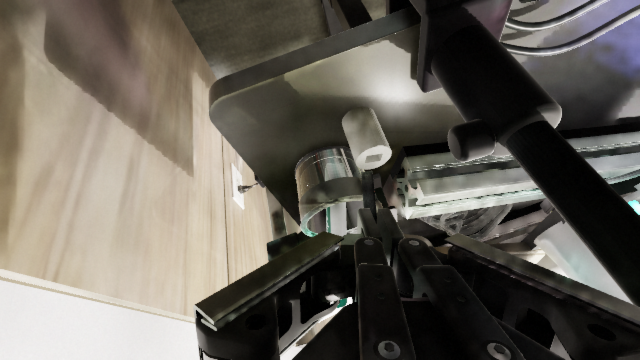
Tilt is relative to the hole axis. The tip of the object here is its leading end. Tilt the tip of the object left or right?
Left
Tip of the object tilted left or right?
Right
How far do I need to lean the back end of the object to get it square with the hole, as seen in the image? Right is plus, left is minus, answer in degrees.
12°
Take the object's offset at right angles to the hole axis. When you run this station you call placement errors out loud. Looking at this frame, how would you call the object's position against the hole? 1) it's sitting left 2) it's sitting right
1
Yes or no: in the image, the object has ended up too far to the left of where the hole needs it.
Yes
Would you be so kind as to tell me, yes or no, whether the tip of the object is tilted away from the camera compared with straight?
Yes
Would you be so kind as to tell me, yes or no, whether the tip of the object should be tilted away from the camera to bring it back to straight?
No
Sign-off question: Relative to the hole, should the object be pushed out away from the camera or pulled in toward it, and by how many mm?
In toward the camera, 2.3 mm
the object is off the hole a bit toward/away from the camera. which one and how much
away, 2.3 mm
